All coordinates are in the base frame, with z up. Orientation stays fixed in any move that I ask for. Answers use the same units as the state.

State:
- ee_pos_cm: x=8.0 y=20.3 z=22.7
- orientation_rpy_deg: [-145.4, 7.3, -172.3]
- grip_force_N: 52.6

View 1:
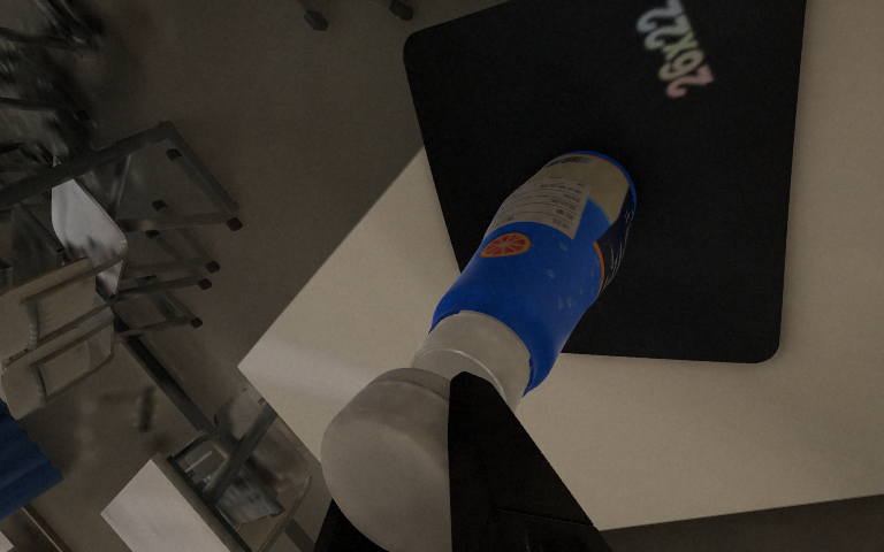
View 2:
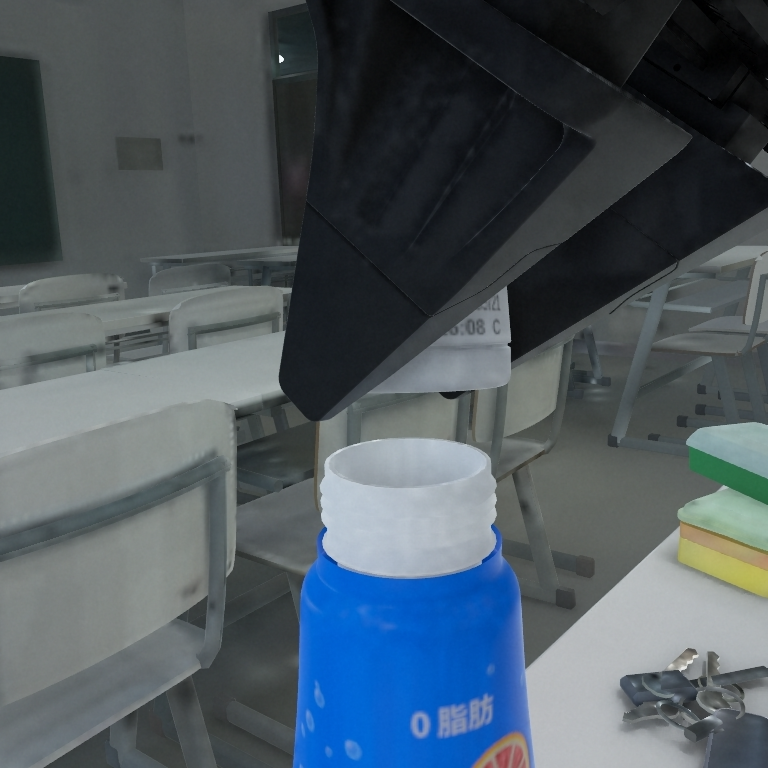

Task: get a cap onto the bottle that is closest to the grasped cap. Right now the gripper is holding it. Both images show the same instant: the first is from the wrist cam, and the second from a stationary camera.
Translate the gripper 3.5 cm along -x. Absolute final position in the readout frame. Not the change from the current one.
x=4.5 y=20.3 z=22.7
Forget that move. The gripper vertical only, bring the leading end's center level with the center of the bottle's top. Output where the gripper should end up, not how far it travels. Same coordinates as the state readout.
x=8.0 y=20.3 z=21.1
